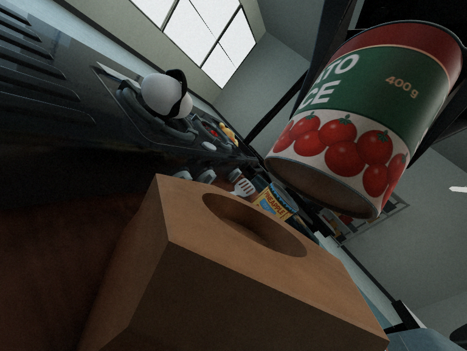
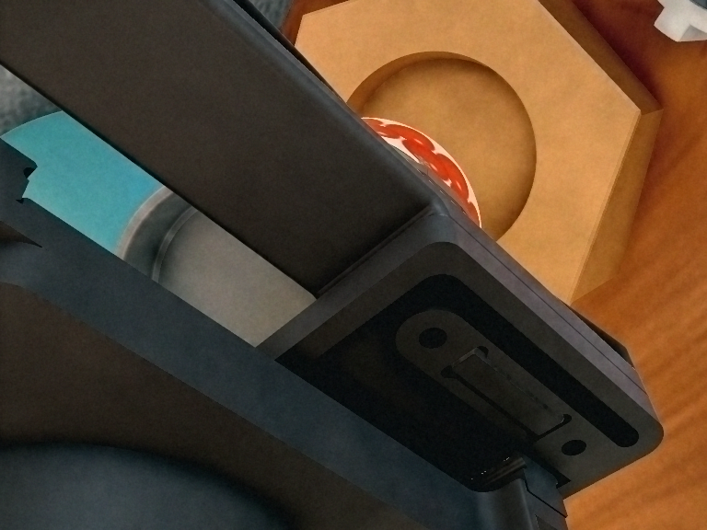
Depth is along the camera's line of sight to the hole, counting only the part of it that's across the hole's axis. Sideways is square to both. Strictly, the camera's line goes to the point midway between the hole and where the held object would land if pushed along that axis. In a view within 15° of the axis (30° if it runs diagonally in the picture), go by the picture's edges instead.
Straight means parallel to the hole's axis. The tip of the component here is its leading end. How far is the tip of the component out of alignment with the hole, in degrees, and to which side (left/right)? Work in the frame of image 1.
5.2 degrees, left

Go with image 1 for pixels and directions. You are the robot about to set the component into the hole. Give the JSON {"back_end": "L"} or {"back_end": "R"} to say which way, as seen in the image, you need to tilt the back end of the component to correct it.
{"back_end": "L"}

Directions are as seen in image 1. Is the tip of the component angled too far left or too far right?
Too far left

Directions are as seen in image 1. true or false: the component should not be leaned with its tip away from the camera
false

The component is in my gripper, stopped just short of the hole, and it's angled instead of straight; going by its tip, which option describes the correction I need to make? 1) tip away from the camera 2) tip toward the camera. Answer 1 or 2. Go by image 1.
1

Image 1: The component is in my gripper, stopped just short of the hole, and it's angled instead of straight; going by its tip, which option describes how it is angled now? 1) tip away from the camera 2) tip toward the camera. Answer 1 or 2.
2

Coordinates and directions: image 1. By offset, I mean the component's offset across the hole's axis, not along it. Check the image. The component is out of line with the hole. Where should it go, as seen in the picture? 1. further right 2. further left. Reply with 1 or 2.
2

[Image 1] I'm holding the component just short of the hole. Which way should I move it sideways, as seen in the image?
Left.

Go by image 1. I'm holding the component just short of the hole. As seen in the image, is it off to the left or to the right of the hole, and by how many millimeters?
To the right, 21.5 mm
